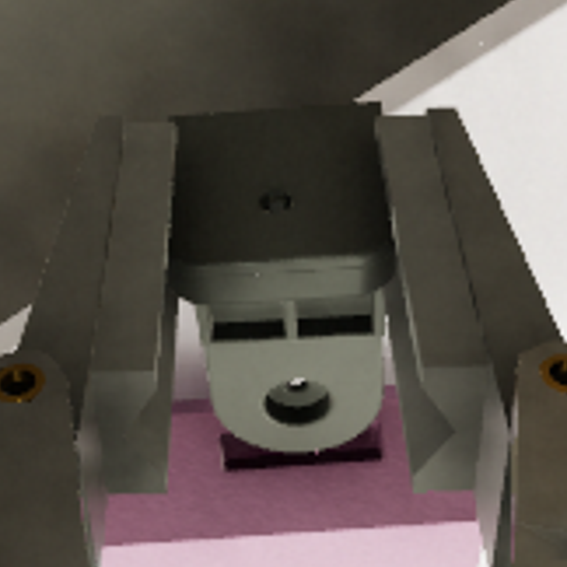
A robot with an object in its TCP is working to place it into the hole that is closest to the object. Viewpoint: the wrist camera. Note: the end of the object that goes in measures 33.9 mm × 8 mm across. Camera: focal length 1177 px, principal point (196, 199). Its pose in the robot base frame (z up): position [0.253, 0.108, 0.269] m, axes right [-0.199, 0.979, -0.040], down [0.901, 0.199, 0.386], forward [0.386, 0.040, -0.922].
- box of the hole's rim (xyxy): [218, 420, 385, 471]
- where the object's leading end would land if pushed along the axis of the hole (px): (301, 447)
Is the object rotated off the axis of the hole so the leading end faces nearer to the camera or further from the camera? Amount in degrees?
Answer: nearer, 14 deg
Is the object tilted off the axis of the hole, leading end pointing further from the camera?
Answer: no
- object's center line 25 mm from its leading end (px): (294, 358)
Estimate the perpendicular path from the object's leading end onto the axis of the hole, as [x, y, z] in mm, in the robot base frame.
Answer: [-0.1, -0.2, -0.2]
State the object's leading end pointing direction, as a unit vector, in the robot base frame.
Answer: [0.91, 0.29, -0.29]
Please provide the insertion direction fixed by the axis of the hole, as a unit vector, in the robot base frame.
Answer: [0.82, 0.26, -0.51]
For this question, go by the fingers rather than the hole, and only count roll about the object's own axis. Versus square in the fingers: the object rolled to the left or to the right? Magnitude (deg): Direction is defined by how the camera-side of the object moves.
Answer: 0 deg
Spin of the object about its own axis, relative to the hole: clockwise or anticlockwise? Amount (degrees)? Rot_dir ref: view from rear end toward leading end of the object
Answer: clockwise, 2 deg
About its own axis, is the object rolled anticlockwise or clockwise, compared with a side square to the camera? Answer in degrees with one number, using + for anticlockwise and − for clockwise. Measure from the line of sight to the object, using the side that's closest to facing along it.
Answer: -2
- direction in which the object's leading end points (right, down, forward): [0.11, 0.77, 0.63]
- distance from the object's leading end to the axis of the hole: 0.3 mm
